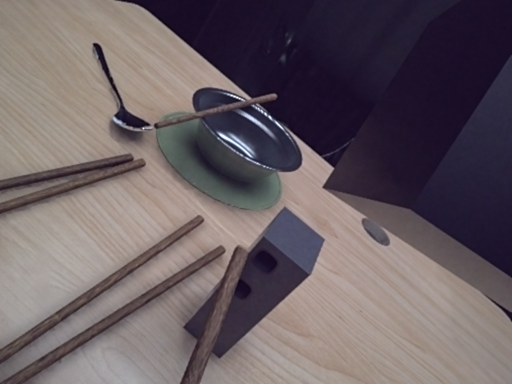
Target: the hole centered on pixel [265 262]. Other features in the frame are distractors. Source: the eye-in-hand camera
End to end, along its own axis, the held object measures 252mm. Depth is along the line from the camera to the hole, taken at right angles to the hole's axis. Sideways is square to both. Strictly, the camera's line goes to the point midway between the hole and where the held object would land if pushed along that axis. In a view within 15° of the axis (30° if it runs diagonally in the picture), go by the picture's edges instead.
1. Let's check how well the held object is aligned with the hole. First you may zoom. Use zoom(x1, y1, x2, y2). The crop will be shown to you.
zoom(200, 190, 320, 310)
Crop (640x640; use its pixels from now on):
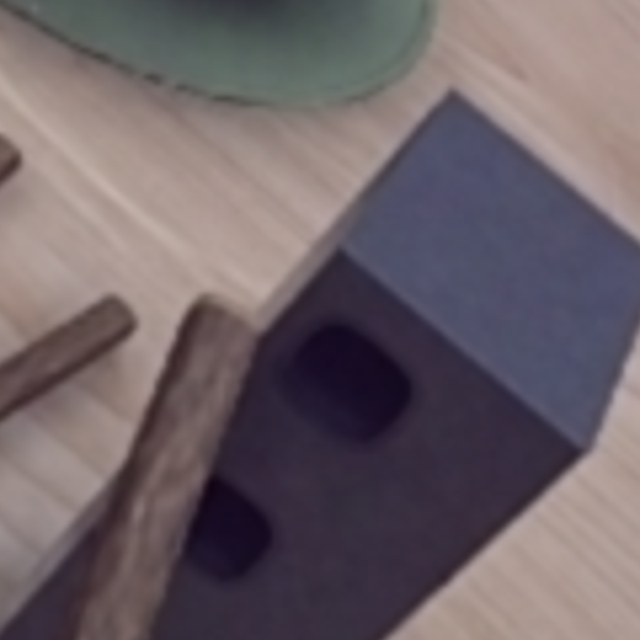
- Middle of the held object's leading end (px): [223, 319]
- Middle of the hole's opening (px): [347, 384]
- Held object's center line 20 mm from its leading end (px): [163, 472]
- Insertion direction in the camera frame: [0.35, -0.37, 0.86]
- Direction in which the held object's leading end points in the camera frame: [0.24, -0.57, 0.79]
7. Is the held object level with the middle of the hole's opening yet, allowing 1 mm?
No
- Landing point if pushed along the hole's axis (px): [245, 290]
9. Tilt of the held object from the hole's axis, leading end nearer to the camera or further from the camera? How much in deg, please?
8.0° nearer
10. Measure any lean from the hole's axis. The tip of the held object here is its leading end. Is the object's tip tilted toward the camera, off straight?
Yes.
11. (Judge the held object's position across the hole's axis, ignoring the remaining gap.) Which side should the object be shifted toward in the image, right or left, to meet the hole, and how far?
Right, 13.8 mm
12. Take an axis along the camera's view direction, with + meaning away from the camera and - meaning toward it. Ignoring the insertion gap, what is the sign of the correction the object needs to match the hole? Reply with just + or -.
+
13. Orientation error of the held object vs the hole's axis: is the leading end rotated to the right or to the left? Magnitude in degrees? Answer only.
11.3° left
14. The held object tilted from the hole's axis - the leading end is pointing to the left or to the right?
Left
